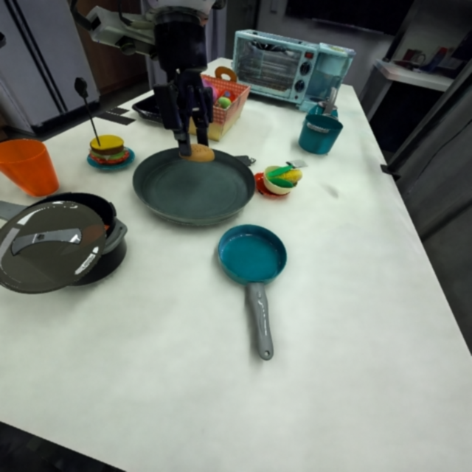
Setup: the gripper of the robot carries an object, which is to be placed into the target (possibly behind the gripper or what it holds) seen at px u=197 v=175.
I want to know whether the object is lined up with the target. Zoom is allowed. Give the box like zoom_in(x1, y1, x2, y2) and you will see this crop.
zoom_in(40, 60, 290, 310)
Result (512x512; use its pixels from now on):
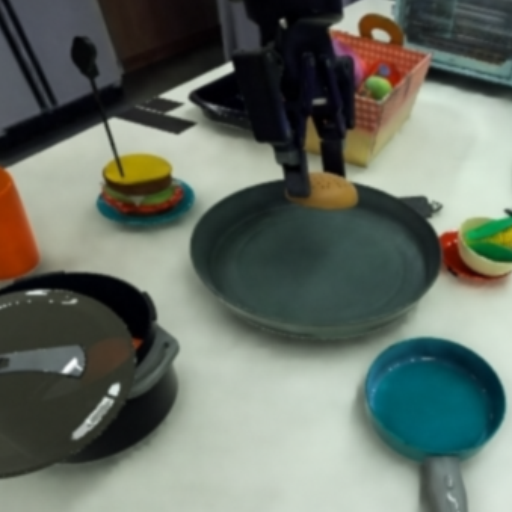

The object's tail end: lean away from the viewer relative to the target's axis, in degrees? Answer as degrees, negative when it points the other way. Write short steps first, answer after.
If it were straight, the object would be seen about 61° from end-on
It's seen about 75° from end-on
Its tail end leans 75 - 61 = 14° away from the viewer, so its leading end points toward the viewer
Answer: 14
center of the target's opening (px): [322, 238]
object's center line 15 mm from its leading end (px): [322, 182]
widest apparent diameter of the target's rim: 247 px
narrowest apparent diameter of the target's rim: 144 px
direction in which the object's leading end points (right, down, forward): [-0.15, 0.81, 0.57]
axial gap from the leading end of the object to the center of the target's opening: 41.6 mm
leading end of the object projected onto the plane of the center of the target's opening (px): [322, 236]
